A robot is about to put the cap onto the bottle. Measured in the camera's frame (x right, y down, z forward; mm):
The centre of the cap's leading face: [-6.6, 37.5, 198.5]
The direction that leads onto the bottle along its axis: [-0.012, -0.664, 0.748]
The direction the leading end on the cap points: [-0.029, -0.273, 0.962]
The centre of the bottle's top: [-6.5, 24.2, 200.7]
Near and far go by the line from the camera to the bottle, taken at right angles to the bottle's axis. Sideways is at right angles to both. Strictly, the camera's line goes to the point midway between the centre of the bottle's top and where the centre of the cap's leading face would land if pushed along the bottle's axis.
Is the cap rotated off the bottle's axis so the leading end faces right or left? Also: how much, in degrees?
0°
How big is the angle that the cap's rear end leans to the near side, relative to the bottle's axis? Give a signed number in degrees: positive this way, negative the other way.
26
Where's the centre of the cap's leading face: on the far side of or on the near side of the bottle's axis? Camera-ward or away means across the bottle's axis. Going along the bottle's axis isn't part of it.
far side
